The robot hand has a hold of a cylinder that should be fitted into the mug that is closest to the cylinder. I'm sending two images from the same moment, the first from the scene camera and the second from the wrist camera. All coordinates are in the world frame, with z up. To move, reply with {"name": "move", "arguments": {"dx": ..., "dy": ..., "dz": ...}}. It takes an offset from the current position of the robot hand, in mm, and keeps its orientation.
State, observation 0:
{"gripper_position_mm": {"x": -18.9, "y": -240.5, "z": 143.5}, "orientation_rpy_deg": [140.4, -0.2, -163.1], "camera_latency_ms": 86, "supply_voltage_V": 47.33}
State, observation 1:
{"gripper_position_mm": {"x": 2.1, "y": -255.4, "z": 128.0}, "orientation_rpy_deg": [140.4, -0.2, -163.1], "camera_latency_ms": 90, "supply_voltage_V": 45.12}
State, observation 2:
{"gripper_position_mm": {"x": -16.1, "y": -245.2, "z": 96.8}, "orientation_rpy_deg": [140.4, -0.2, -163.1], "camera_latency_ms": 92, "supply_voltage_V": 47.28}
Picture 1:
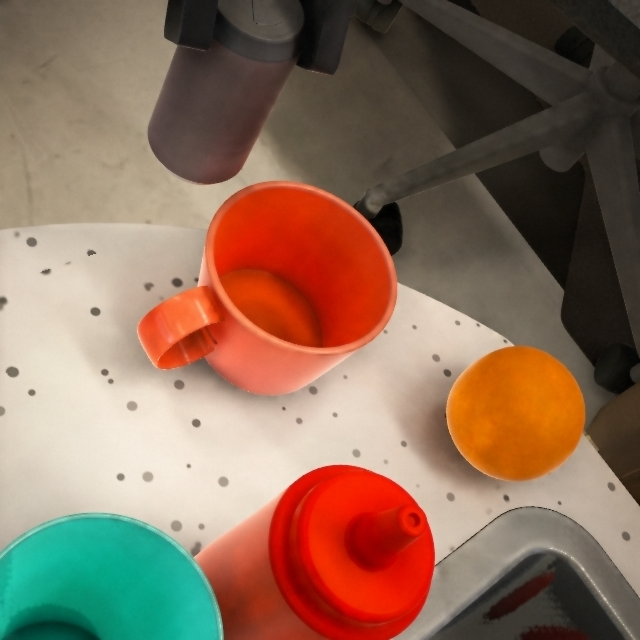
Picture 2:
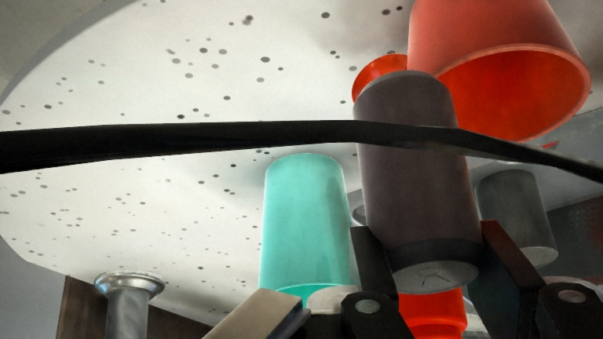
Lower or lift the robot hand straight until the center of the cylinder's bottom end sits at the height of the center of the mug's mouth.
{"name": "move", "arguments": {"dx": 0.0, "dy": 0.0, "dz": -12.2}}

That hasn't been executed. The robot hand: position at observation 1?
{"x": 2.1, "y": -255.4, "z": 128.0}
